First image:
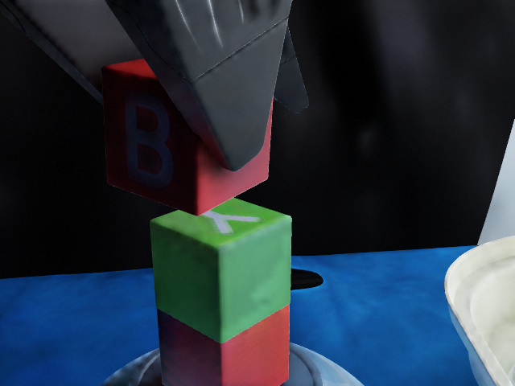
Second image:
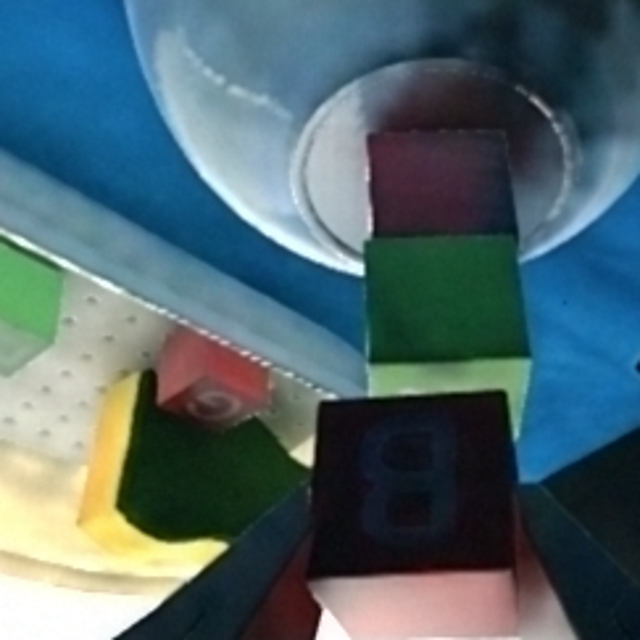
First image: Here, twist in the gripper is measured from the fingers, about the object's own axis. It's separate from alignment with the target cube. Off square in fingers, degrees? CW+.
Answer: -8°
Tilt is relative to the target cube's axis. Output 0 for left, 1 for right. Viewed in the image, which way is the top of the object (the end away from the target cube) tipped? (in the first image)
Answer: 1
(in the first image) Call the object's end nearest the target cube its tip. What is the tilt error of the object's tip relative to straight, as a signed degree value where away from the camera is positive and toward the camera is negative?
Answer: +4°
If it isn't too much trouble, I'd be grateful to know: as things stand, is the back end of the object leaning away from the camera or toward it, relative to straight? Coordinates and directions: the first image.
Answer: Toward
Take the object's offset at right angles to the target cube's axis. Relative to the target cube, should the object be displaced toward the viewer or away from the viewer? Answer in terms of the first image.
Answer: Away from the viewer
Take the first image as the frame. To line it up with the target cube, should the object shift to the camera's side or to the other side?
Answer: the other side
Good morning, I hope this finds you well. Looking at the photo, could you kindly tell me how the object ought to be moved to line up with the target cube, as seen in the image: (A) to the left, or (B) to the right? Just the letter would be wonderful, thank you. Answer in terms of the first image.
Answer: B
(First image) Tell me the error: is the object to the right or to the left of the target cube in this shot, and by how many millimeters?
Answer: To the left, 8.1 millimeters
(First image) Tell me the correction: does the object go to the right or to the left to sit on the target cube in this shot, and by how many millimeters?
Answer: To the right, 8.1 millimeters
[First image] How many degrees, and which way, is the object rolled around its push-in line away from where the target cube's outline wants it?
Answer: 9° counterclockwise.
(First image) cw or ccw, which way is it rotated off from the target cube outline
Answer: ccw
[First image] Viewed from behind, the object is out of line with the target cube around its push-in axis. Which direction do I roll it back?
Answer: Clockwise
